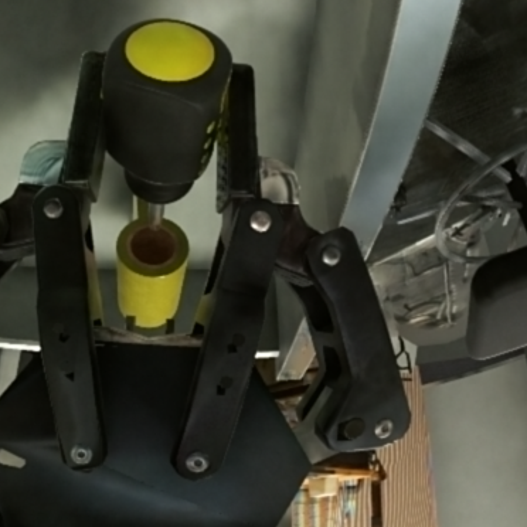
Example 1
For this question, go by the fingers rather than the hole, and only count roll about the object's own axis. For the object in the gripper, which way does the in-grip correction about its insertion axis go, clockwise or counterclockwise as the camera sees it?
counterclockwise
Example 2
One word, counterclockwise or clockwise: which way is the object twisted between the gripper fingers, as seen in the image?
clockwise
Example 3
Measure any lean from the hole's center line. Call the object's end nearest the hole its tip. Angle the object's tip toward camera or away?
toward
